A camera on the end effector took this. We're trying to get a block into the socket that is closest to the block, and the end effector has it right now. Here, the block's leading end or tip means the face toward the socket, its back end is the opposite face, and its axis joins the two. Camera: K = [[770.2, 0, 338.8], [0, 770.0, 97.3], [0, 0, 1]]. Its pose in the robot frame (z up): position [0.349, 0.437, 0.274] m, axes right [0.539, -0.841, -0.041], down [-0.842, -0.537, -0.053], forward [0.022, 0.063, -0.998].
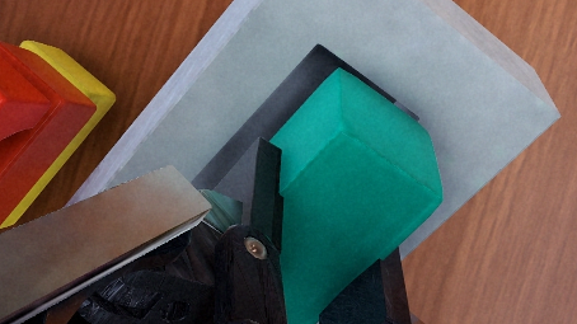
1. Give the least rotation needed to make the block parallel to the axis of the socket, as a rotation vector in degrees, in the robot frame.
[1, 0, 0]
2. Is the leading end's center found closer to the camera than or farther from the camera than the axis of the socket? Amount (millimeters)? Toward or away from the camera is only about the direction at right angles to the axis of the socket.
2.7 mm farther
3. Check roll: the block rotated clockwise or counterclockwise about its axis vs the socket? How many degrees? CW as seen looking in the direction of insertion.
0.9° counterclockwise
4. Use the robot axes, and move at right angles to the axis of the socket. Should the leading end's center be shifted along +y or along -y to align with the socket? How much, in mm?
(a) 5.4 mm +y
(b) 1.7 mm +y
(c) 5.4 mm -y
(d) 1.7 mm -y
a
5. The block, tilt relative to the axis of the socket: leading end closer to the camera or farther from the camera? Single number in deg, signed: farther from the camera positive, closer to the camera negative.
+0.5
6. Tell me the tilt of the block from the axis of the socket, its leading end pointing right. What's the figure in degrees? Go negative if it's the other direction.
+1.0
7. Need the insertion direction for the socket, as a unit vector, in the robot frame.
[0.40, 0.34, -0.85]
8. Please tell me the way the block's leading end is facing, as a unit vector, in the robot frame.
[0.40, 0.32, -0.86]
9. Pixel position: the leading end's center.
[306, 180]
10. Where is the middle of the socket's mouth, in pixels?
[286, 168]
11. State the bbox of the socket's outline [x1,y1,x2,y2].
[159, 40, 420, 276]
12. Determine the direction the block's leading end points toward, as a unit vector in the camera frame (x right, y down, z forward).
[-0.02, -0.47, 0.88]
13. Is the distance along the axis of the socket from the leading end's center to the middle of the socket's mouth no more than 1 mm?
yes
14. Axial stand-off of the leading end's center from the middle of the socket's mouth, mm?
0.9 mm
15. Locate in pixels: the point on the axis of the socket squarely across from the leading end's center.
[286, 170]
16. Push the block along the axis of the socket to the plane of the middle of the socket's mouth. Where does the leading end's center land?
[306, 177]
